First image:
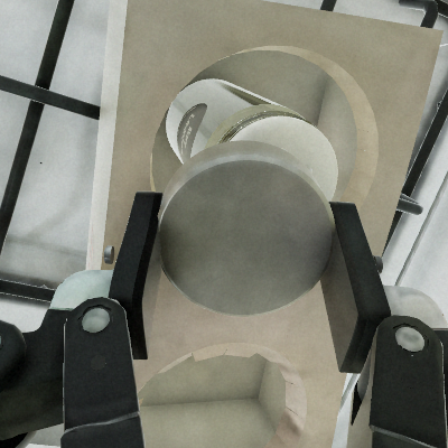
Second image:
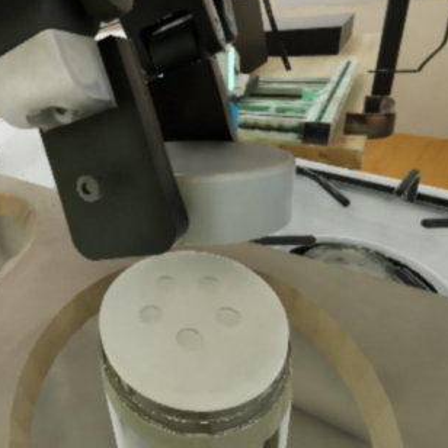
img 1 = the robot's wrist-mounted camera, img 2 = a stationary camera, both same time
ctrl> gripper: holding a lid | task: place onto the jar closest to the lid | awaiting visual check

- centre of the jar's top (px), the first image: (280, 182)
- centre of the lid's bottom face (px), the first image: (241, 219)
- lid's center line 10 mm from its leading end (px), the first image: (244, 236)
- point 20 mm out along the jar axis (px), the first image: (308, 206)
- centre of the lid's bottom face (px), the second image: (189, 207)
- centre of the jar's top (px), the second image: (187, 306)
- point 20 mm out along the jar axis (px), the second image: (182, 230)
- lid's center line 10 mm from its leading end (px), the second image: (188, 166)
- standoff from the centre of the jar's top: 14.5 mm
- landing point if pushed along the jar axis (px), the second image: (191, 255)
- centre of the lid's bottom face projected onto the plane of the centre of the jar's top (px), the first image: (227, 200)
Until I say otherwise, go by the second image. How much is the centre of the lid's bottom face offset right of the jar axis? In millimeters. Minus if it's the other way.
1.6
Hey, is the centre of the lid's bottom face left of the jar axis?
no
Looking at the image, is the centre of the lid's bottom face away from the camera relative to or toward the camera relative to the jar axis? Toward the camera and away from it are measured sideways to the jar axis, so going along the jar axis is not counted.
away
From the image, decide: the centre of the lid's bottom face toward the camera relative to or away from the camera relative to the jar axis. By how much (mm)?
17.1 mm away
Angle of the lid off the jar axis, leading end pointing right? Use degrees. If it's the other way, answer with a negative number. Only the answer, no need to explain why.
-2.7
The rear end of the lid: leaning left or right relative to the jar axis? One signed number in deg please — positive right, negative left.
2.7
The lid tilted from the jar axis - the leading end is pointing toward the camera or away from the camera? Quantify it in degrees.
13.9° toward
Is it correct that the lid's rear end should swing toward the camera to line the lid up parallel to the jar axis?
yes
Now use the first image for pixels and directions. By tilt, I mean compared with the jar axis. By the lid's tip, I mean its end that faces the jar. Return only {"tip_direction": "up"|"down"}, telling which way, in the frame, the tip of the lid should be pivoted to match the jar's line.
{"tip_direction": "down"}
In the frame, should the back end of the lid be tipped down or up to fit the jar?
up
